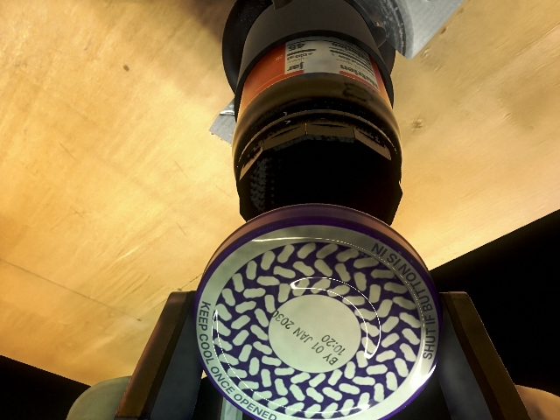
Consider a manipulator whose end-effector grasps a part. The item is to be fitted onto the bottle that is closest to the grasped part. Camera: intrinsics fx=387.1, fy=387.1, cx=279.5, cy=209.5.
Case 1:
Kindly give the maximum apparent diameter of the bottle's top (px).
164 px
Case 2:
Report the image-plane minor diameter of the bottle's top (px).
121 px
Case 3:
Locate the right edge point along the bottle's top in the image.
[402, 200]
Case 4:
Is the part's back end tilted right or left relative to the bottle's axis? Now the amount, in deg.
Left, 1°
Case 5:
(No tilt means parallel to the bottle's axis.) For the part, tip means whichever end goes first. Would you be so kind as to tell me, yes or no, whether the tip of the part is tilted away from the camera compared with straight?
Yes
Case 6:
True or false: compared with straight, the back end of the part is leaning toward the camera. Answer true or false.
true
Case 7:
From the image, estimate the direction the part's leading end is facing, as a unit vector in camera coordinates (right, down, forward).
[0.08, -0.30, 0.95]
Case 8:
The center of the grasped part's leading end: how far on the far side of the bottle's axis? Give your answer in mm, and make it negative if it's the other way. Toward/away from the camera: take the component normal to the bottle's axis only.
0.3
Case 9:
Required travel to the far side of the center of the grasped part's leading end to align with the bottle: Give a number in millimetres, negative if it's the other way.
-0.3
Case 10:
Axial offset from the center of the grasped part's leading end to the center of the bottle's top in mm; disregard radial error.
47.0 mm
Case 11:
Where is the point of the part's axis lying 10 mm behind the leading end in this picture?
[314, 338]
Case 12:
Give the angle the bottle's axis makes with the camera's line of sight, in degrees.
42°
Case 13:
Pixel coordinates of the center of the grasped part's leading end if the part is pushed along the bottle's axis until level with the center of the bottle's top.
[310, 204]
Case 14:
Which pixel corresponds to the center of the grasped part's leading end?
[314, 316]
